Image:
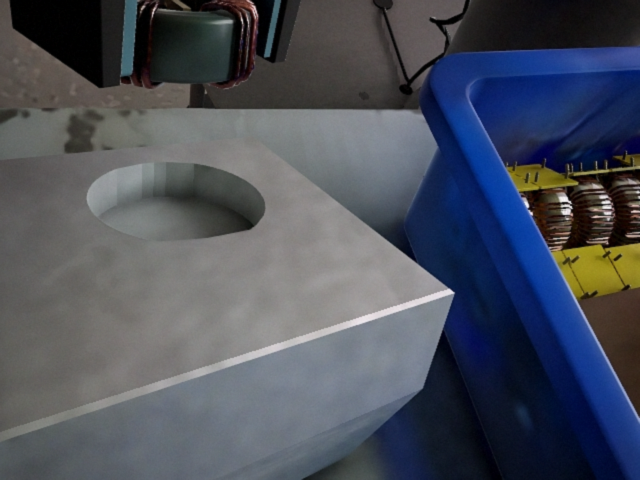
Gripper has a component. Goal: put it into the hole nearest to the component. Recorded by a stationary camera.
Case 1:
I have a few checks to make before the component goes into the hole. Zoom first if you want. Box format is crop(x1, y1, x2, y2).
crop(0, 0, 380, 380)
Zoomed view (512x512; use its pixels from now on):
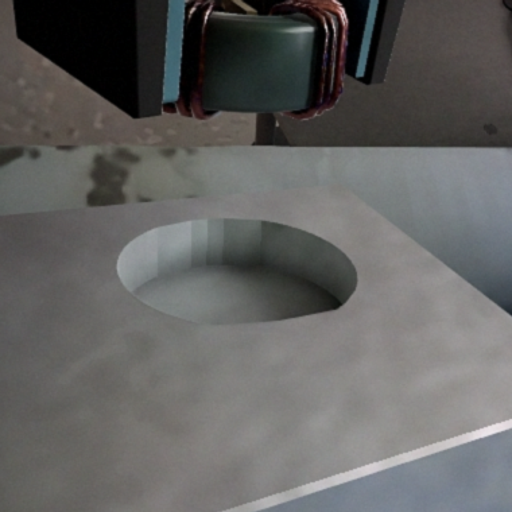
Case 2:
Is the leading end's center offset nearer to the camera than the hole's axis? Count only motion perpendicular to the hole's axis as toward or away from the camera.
No
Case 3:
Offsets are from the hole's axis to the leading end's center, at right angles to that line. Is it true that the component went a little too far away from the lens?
Yes
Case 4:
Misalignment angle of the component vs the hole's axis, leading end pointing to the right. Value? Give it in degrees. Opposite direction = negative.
1
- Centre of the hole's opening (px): (241,266)
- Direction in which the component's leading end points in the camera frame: [-0.15, 0.86, 0.50]
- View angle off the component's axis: 74°
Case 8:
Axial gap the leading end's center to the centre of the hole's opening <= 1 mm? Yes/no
No
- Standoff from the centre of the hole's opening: 29.1 mm
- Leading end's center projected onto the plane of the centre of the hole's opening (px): (221,254)
